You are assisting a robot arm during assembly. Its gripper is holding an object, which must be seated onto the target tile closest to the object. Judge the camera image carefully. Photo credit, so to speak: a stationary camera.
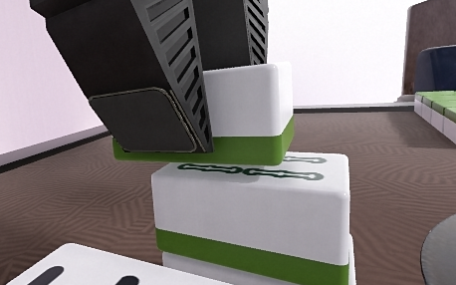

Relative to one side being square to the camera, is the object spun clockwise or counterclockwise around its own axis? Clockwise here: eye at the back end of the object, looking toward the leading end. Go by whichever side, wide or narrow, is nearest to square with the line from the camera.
Clockwise

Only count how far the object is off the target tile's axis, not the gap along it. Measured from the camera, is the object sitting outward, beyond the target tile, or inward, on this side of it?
Outward

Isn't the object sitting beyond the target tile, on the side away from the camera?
Yes

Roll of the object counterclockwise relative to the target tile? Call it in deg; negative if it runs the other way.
2

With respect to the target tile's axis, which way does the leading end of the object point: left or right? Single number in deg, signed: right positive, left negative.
1

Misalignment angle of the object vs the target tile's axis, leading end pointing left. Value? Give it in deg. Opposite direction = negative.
-1

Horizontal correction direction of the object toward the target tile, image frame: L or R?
R

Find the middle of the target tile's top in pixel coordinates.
(248, 163)

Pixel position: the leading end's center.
(204, 149)

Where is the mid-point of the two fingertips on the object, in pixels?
(198, 139)

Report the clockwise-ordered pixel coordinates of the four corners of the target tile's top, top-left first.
(147, 174), (193, 146), (348, 153), (350, 194)

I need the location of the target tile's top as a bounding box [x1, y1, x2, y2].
[147, 146, 350, 194]

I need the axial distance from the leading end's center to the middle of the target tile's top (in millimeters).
3.4 mm

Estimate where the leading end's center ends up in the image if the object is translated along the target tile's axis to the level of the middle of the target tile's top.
(205, 159)
